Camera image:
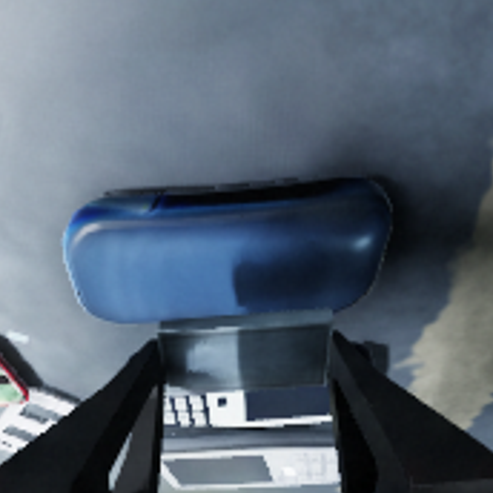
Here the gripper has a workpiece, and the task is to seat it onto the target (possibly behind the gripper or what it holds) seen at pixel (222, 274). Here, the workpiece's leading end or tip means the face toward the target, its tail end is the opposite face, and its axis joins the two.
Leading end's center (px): [243, 348]
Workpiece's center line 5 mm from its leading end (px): [243, 360]
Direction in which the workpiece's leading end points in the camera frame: [0.03, -0.76, 0.64]
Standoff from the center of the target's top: 31.8 mm
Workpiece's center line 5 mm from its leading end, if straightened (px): [243, 361]
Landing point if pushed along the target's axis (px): [243, 275]
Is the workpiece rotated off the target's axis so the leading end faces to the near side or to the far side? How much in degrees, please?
Far side, 6°
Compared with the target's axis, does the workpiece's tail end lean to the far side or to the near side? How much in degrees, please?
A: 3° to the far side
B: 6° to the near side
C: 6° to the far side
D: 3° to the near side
B
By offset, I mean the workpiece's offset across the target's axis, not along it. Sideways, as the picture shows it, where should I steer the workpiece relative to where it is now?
Further left
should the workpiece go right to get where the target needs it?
no
